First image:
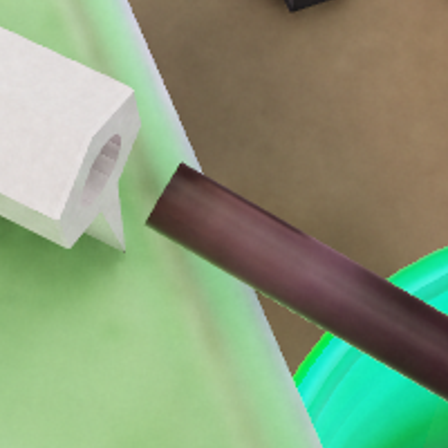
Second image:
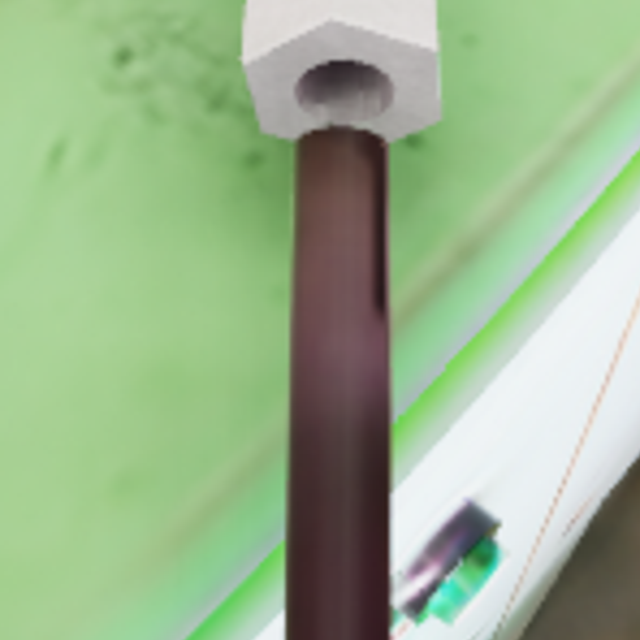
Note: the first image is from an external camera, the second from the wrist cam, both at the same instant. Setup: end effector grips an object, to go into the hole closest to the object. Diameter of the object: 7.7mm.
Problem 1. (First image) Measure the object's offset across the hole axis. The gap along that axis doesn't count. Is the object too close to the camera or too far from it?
Too close
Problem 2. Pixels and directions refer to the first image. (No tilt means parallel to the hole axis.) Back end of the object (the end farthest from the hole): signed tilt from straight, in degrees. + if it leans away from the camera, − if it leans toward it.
11°
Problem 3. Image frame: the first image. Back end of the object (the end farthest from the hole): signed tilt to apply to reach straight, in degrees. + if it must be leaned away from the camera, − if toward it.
-11°
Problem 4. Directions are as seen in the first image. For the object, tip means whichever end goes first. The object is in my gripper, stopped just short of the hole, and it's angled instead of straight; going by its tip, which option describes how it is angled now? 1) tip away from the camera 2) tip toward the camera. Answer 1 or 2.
2
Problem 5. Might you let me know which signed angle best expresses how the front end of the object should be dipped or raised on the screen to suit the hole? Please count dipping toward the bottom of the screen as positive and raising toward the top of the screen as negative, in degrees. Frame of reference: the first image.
+4°
